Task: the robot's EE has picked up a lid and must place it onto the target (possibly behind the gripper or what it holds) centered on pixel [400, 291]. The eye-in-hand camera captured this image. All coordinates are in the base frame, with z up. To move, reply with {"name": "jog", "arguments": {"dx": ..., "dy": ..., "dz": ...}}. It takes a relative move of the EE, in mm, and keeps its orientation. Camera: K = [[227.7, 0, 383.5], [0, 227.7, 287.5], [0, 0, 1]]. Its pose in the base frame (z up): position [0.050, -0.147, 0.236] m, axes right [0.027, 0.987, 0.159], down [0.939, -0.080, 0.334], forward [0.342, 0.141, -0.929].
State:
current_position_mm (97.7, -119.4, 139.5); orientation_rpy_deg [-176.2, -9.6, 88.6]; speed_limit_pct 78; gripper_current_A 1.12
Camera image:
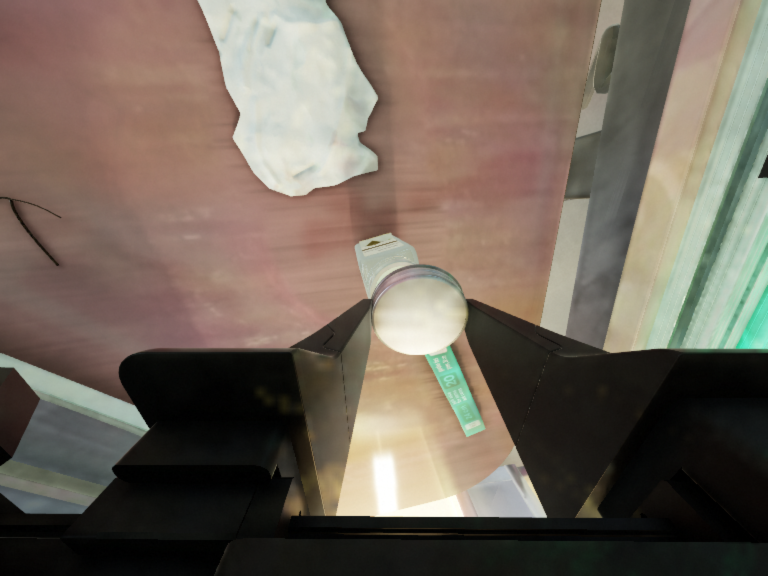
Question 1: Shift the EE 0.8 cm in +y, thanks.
{"name": "jog", "arguments": {"dx": 0.0, "dy": 8.0, "dz": 0.0}}

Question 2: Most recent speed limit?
78%
